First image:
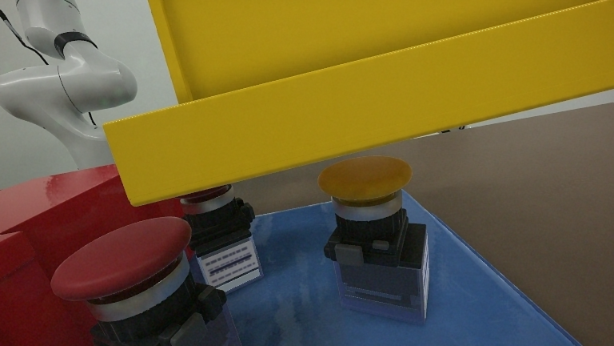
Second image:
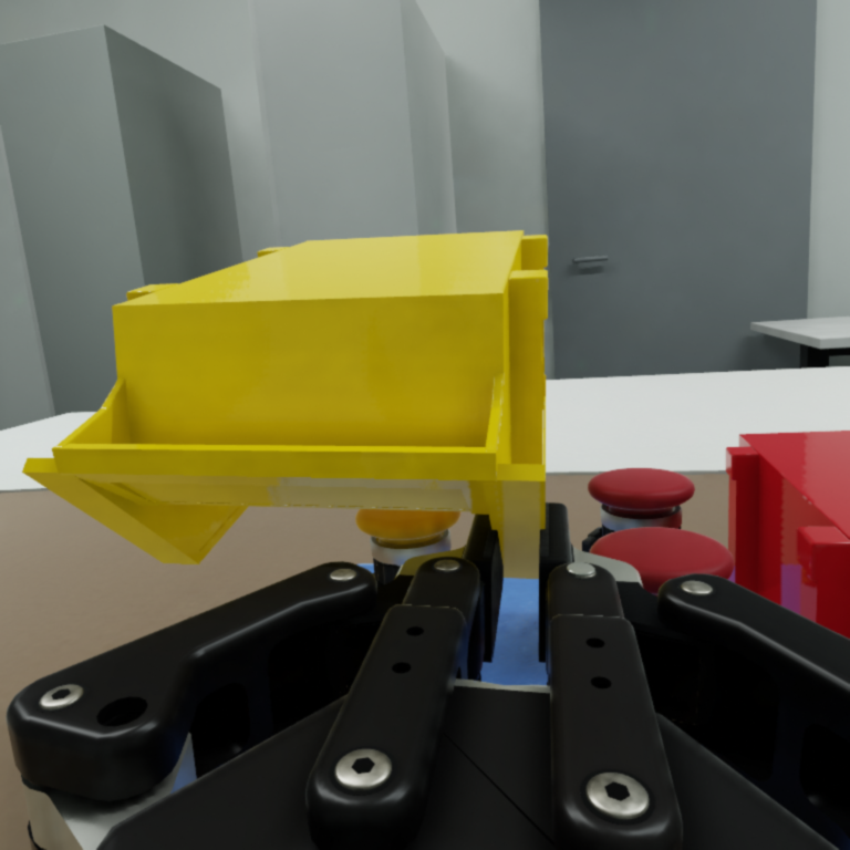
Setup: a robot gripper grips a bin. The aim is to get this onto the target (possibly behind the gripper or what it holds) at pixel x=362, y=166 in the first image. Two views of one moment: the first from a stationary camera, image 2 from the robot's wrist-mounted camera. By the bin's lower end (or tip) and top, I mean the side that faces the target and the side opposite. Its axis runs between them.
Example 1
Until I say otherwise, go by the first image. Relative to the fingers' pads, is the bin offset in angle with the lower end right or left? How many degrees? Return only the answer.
Left, 0.3°
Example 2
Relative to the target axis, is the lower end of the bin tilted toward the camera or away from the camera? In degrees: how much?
Toward, 8.5°
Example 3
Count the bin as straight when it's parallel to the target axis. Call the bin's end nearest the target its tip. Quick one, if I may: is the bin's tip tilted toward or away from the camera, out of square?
Toward
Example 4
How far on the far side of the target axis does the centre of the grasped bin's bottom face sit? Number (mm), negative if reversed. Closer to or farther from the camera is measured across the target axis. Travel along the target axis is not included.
1.1
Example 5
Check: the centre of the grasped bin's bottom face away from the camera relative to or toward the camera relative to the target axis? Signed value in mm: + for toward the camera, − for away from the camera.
-1.1
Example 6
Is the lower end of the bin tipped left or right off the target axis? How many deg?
Right, 4.7°
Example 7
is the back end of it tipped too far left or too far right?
left
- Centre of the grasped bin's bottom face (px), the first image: (364, 129)
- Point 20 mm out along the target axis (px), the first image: (356, 120)
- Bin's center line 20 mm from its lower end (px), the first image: (353, 80)
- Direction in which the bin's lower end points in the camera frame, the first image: [0.24, 0.96, 0.15]
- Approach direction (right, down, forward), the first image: [0.18, 0.93, 0.31]
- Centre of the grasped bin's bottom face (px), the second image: (396, 465)
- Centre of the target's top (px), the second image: (407, 504)
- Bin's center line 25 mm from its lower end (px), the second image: (390, 402)
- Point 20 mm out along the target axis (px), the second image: (402, 453)
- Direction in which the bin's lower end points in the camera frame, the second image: [0.06, 0.93, 0.36]
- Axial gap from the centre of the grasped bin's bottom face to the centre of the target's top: 15.4 mm
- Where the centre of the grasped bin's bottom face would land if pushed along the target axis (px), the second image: (399, 505)
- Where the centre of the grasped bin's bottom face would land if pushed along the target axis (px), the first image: (368, 164)
